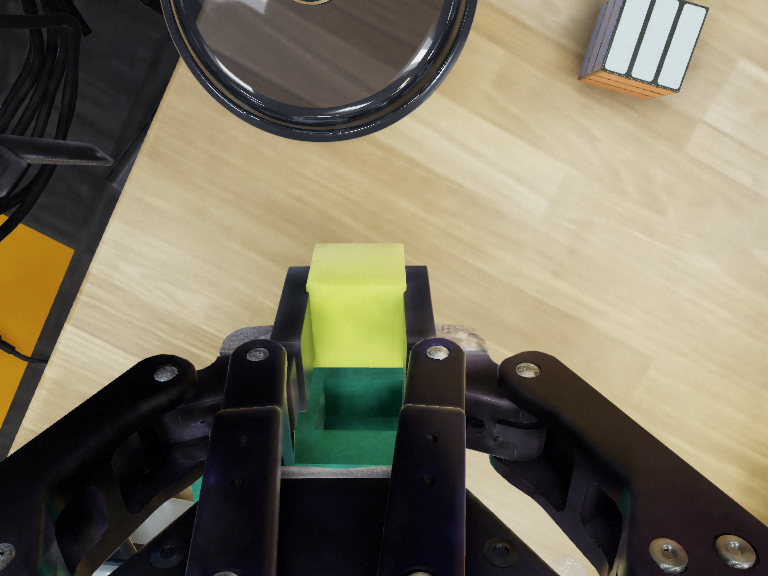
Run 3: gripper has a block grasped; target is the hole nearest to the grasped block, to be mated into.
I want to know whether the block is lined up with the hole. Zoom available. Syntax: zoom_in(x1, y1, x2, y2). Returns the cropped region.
zoom_in(270, 220, 580, 530)
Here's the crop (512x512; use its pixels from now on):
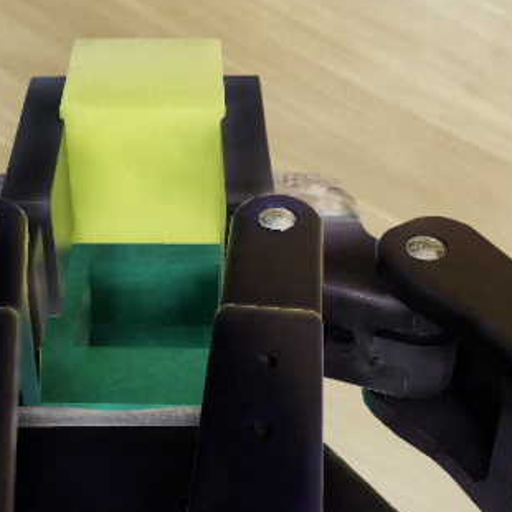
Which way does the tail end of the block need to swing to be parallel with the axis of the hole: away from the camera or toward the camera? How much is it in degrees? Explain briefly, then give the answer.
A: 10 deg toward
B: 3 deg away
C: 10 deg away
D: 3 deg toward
Leading end at (147, 201)
20 mm back along its center line: (145, 103)
If it were straight, that would be at (146, 100)
The difference has a component of 2.8 px toward the camera
At about 2.56 px/mm, that's 2.8 / 2.56 = 1.1 mm
Its tail end leans asin(1.1 / 20) = 3° that way, so its leading end points away from the camera
Answer: B
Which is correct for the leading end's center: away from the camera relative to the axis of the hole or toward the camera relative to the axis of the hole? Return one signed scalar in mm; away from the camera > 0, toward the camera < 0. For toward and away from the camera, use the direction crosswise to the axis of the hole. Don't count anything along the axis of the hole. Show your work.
Leading end at (147, 201), hole at (150, 302)
Gap along the axis ≈ 26.0 mm
Pushed straight in, it lands at (149, 318)
Its miss has a component of 16.1 px toward the camera
Scale that way ≈ 3.21 px/mm
Offset = 16.1 / 3.21 = 5.0 mm
Answer: -5.0
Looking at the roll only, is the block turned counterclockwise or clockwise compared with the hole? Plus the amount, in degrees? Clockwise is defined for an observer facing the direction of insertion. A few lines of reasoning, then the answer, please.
Across its leading end, its midline runs from (75, 201) to (219, 201)
Matched to the hole, that would run from (75, 200) to (219, 202)
So it's rolled about 1° counterclockwise
Answer: counterclockwise, 1 deg
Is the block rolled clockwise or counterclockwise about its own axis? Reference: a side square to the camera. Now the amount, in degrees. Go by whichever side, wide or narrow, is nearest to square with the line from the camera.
clockwise, 3 deg
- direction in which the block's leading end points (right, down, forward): [0.00, 0.87, 0.49]
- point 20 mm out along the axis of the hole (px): (149, 215)
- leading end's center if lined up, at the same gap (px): (149, 187)
